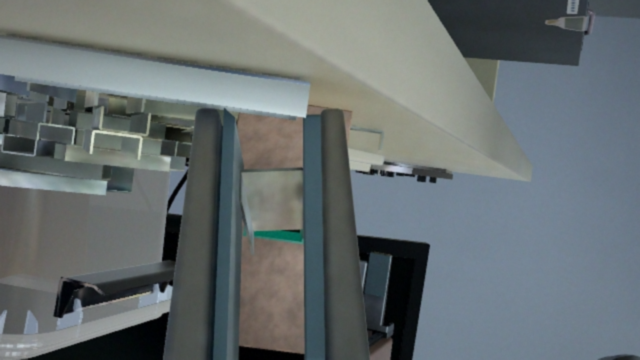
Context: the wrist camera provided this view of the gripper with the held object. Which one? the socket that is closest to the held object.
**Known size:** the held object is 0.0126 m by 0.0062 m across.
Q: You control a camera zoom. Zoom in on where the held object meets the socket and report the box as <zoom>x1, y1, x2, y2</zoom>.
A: <zoom>190, 120, 430, 360</zoom>
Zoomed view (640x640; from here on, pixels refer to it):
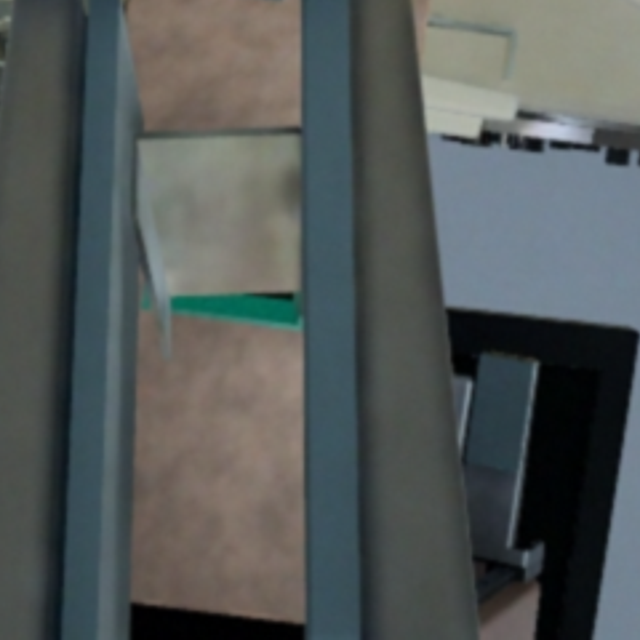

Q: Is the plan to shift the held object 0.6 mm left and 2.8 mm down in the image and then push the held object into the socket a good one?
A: Not yet. That move goes the wrong way. Swing the held object's back end 24 degrees down in the image, pivoting on its leading end. Turn it 10 degrees clockwise, as seen from its back end. Shift the held object 0.6 mm left and 2.8 mm up in the image. Then push it straight in.

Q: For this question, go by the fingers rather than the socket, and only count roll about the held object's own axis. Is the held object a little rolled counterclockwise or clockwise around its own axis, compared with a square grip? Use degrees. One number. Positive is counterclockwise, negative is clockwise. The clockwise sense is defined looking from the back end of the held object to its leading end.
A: 2
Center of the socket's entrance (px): (230, 276)
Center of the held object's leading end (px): (236, 321)
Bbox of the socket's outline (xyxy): [151, 226, 310, 325]
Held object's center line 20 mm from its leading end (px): (227, 243)
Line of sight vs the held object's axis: 17 degrees
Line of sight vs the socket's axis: 5 degrees
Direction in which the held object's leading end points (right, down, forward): [-0.02, 0.38, 0.93]

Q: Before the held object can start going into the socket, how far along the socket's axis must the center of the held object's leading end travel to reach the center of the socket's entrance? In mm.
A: Hard to tell from nearly end-on: about 9 to 27 mm. A side view would help.
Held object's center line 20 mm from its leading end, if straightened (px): (235, 352)
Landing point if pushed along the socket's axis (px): (237, 306)
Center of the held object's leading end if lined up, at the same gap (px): (230, 288)
